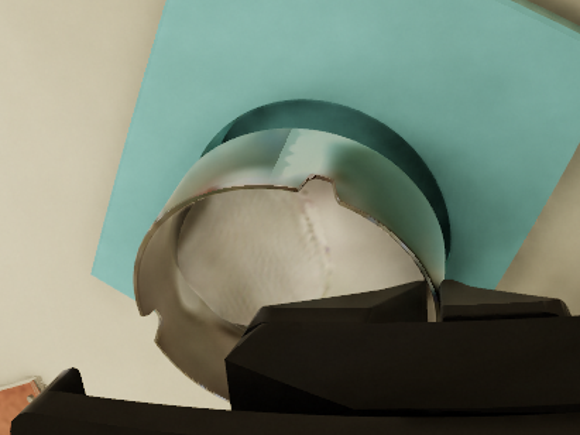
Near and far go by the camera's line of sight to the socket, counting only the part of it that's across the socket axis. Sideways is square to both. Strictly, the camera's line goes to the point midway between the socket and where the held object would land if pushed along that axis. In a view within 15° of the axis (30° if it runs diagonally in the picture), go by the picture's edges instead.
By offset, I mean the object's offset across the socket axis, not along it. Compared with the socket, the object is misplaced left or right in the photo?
Right
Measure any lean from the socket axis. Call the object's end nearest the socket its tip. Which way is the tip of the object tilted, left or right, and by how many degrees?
Left, 9.9 degrees
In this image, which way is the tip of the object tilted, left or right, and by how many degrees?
Left, 9.9 degrees
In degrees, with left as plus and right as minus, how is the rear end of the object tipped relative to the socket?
-9.9°
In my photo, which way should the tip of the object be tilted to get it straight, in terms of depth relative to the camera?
Away from the camera
